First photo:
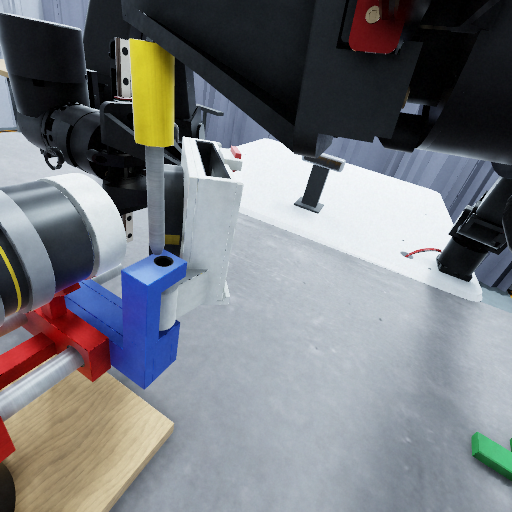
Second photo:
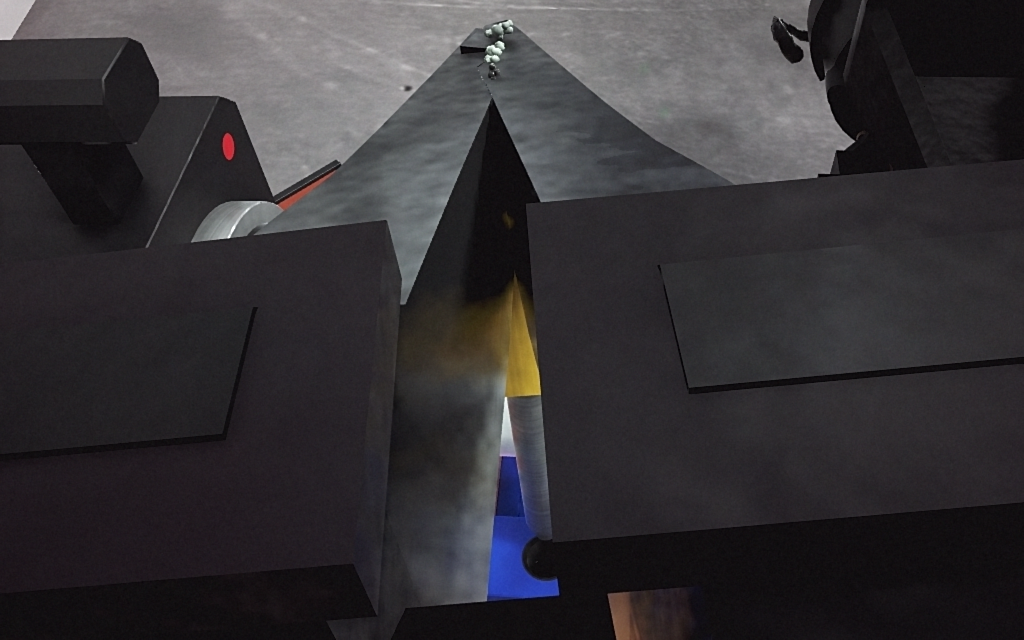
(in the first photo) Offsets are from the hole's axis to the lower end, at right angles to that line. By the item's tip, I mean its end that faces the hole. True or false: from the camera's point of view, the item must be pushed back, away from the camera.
False

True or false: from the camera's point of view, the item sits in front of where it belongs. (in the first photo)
False

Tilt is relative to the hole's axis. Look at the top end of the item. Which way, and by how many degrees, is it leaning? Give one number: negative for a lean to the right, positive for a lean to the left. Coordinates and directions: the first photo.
+3°

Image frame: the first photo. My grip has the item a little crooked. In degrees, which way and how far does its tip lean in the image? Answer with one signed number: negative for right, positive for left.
-3°

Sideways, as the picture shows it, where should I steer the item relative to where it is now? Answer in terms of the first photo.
Further right

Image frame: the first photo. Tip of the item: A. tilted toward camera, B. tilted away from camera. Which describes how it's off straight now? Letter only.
A

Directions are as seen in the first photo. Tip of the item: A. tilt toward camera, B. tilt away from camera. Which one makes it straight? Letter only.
B
